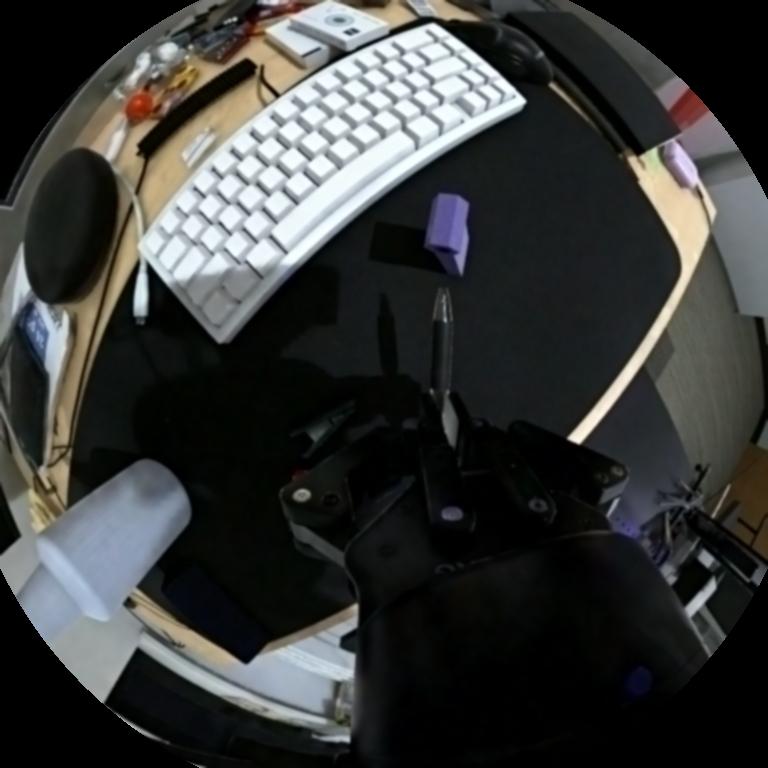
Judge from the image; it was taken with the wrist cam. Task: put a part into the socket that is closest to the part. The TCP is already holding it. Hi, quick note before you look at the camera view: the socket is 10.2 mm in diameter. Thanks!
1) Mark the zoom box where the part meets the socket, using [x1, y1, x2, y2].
[390, 230, 510, 350]
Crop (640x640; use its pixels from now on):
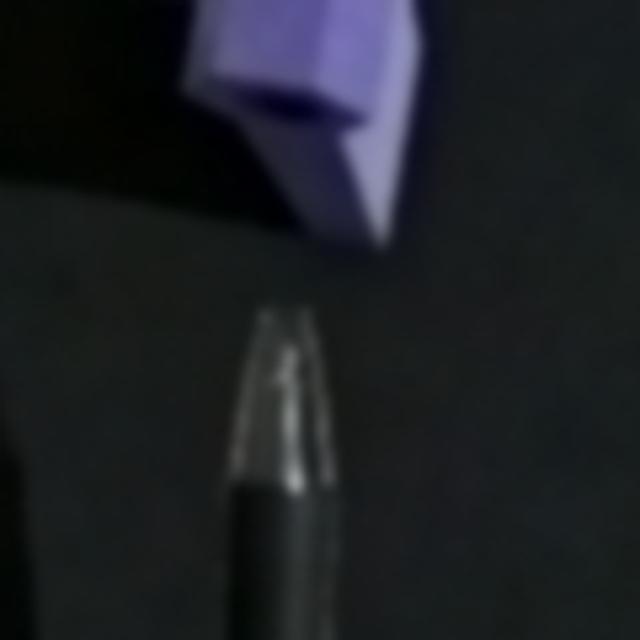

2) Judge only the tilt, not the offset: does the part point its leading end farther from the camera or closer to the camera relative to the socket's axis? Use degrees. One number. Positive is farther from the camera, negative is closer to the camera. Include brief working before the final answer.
If it were straight, the part would be seen about 81° from end-on
It's seen about 92° from end-on
Its tail end leans 92 - 81 = 11° farther from the camera, so its leading end points closer to the camera
Answer: -11

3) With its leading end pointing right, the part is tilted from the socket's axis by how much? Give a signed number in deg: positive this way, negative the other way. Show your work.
Leading end at (285, 306)
20 mm back along its center line: (281, 508)
If it were straight, that would be at (244, 506)
The difference has a component of 37.6 px right
At about 10.23 px/mm, that's 37.6 / 10.23 = 3.7 mm
Its tail end leans asin(3.7 / 20) = 11° that way, so its leading end points left
Answer: -11

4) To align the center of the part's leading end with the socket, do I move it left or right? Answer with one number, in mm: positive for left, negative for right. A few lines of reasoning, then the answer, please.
Leading end at (285, 306), socket at (277, 106)
Gap along the axis ≈ 19.9 mm
Pushed straight in, it lands at (321, 114)
Its miss has a component of 45.0 px right
Scale that way ≈ 10.27 px/mm
Offset = 45.0 / 10.27 = 4.4 mm
Answer: 4.4

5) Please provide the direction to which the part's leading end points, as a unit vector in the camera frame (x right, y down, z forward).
[-0.02, -0.93, -0.36]

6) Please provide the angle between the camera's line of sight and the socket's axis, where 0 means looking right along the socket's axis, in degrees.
74

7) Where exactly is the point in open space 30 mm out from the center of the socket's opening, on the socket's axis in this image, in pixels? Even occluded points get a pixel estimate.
(220, 398)
